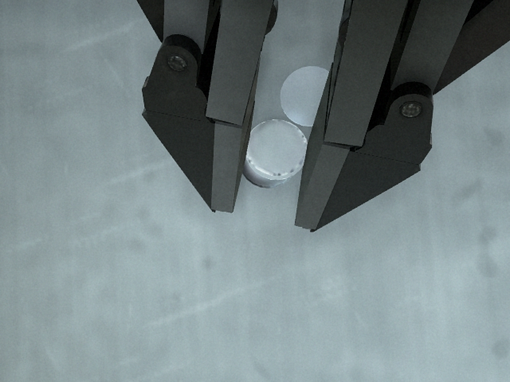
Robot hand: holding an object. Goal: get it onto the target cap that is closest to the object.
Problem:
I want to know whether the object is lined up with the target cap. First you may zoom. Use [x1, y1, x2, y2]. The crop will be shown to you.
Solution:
[210, 110, 350, 250]
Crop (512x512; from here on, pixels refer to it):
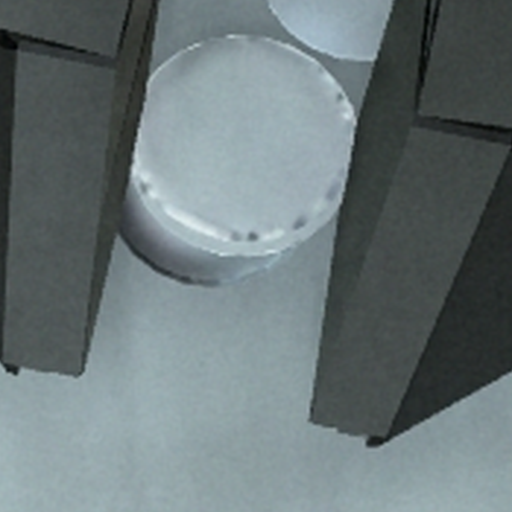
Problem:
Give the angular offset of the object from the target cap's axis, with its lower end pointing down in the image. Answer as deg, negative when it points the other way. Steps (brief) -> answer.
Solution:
Lower end at (241, 149)
10 mm back along its center line: (247, 101)
If it were straight, that would be at (243, 127)
The difference has a component of 26.1 px up in the image
At about 12.52 px/mm, that's 26.1 / 12.52 = 2.1 mm
Its rear end leans asin(2.1 / 10) = 12° that way, so its lower end points down in the image
Answer: 12
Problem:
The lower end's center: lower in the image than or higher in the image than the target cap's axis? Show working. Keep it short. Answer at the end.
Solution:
Lower end at (241, 149), target cap at (212, 174)
Gap along the axis ≈ 4.2 mm
Pushed straight on, it lands at (241, 157)
Its miss has a component of 17.2 px up in the image
Scale that way ≈ 11.4 px/mm
Offset = 17.2 / 11.4 = 1.5 mm
Answer: Higher
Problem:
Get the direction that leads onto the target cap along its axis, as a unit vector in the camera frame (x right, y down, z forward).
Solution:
[0.03, 0.09, 1.00]
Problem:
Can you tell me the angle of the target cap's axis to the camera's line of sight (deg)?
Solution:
9
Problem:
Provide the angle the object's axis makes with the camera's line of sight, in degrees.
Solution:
22
